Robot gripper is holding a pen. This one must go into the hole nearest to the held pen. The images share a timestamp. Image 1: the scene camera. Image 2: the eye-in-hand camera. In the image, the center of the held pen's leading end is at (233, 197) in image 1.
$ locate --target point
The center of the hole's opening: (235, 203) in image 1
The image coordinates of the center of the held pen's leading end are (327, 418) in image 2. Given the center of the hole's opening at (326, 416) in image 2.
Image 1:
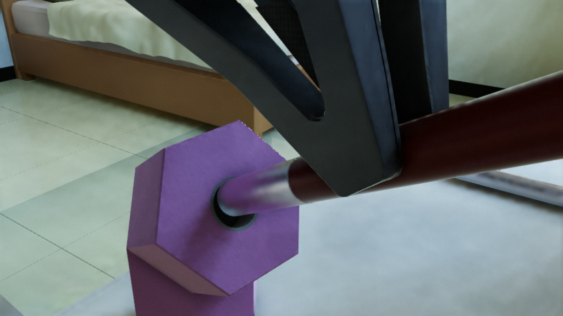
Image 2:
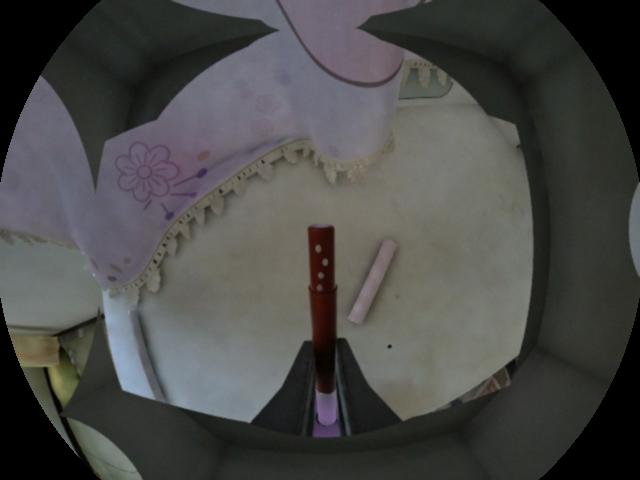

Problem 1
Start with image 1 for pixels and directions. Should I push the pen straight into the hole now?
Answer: Not yet. Move the pen 2.0 mm down in the image. Then guide it straight in.
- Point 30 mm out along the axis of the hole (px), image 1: (286, 190)
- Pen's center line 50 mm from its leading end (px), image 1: (329, 173)
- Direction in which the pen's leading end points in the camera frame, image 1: [-0.52, 0.18, 0.84]
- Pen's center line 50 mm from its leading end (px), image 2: (325, 376)
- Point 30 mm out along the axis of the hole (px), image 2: (325, 394)
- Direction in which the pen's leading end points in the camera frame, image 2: [0.03, 0.96, 0.29]
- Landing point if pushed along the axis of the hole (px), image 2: (327, 419)
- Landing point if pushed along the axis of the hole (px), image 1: (233, 198)

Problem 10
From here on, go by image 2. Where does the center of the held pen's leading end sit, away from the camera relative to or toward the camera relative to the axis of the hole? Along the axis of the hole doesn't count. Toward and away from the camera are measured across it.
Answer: Toward

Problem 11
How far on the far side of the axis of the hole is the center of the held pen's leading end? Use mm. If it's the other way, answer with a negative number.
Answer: -2.0
